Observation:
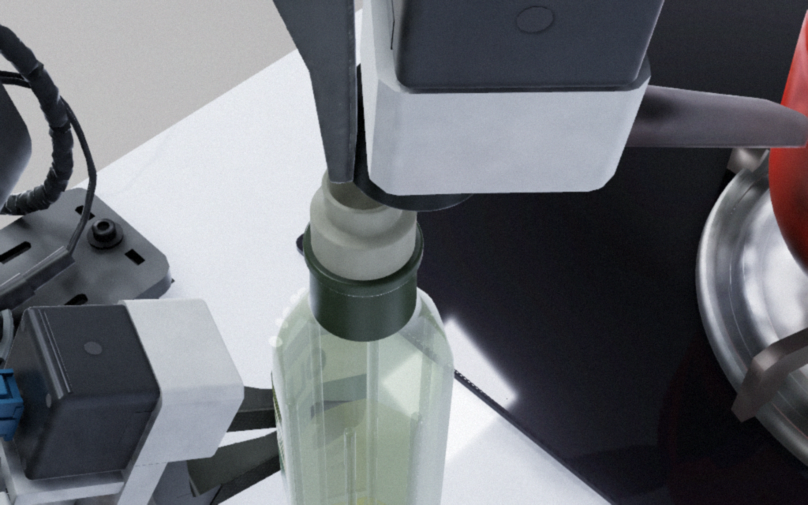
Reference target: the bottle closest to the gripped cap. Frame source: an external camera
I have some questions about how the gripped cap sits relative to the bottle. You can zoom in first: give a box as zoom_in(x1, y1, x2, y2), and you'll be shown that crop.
zoom_in(320, 30, 620, 330)
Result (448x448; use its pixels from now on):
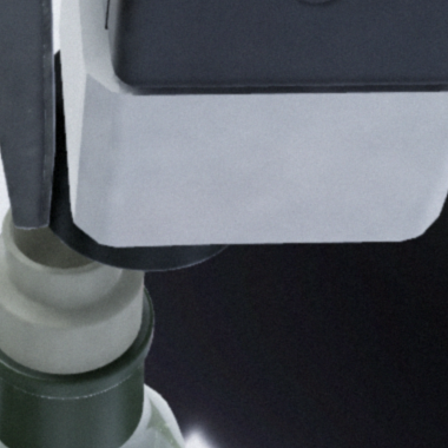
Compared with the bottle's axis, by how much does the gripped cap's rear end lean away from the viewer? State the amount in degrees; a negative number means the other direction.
7
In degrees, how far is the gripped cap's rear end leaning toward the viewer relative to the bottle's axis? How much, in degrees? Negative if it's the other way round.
-7
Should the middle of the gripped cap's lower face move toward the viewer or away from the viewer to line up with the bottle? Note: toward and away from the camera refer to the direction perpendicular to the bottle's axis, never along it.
Away
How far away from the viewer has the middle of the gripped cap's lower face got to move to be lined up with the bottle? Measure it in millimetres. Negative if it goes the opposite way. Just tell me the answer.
2.2
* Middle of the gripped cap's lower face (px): (143,204)
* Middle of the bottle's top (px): (64,227)
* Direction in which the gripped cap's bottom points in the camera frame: [-0.04, 0.73, 0.69]
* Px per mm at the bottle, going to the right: 6.6
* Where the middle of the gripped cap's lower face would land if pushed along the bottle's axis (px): (141,240)
